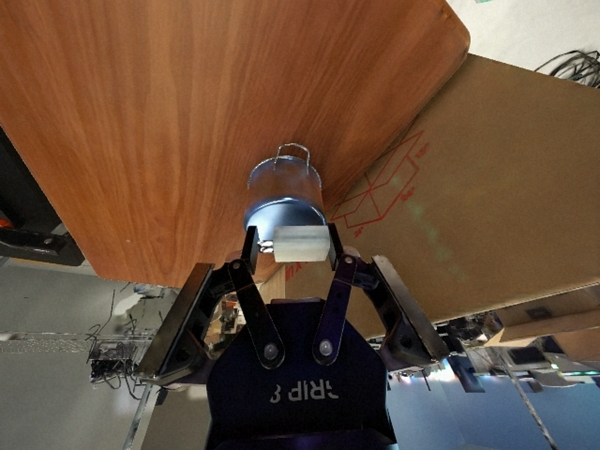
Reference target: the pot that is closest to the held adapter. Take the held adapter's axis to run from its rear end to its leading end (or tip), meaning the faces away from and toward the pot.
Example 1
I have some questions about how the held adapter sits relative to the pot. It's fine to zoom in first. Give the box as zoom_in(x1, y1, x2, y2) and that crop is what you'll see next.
zoom_in(180, 80, 400, 300)
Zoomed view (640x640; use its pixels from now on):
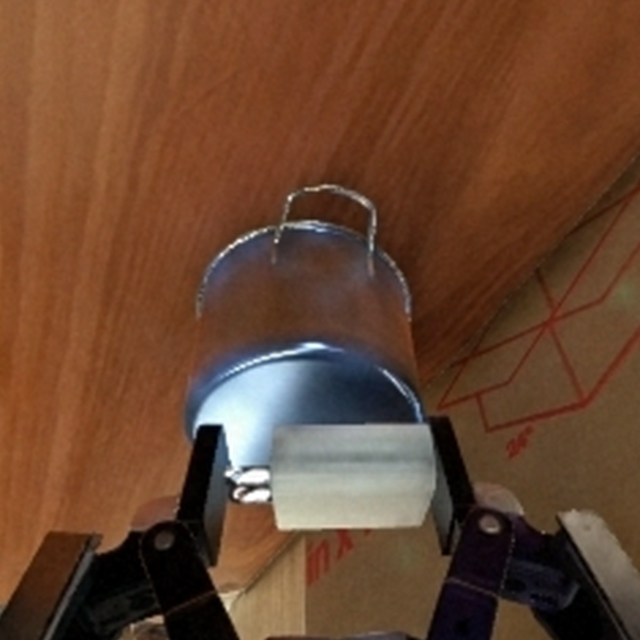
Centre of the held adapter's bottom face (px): [349, 446]
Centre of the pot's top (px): [308, 438]
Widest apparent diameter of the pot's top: 233 px
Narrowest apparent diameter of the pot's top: 148 px
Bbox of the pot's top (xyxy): [188, 352, 421, 500]
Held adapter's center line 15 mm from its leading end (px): [351, 487]
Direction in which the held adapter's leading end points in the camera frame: [-0.04, -0.83, 0.55]
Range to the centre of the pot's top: 19.7 cm
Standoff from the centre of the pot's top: 16 mm
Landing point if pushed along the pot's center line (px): [346, 411]
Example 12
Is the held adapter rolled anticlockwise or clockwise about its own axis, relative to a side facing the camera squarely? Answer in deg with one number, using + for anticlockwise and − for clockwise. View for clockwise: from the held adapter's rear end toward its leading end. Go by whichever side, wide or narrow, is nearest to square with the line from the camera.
-4
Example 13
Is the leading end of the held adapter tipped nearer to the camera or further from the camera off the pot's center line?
Nearer
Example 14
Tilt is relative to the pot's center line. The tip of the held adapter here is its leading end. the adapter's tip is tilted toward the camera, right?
yes
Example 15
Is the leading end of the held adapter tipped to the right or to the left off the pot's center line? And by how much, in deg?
1 deg right
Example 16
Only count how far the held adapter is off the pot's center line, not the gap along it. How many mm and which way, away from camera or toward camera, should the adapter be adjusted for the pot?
15 mm away from the camera.
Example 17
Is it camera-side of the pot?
Yes.
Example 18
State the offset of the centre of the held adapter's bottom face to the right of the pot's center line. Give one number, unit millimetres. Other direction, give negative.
14
